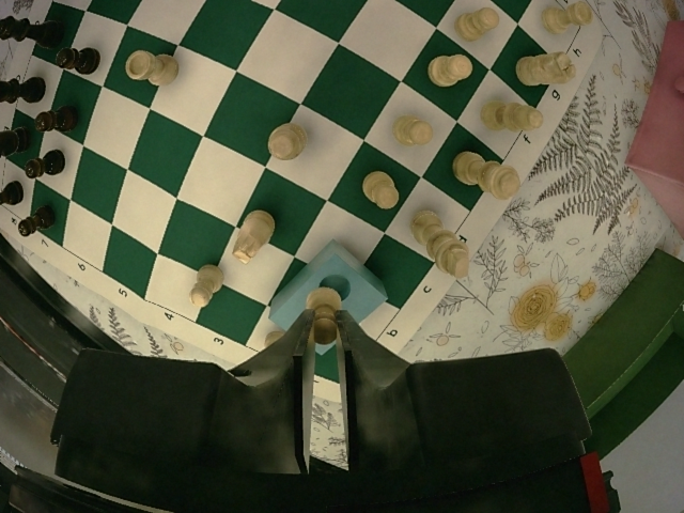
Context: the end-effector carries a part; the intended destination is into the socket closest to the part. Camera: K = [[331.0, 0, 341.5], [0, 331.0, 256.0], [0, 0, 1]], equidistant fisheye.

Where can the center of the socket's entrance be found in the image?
[334, 289]

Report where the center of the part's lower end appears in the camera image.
[323, 302]

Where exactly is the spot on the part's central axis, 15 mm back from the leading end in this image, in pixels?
[323, 320]

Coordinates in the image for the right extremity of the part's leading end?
[341, 301]

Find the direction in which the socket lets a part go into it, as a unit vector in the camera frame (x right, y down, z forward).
[-0.07, -0.41, 0.91]

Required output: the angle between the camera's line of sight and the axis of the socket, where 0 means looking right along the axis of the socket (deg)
30°

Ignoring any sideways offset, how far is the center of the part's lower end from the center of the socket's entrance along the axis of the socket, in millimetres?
17.7 mm

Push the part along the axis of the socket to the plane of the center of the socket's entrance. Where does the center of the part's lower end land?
[322, 284]

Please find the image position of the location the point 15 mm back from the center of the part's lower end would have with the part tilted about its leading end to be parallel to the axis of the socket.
[324, 320]

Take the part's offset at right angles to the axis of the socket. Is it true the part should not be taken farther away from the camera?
No

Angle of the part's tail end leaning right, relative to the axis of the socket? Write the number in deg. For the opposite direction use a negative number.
-1
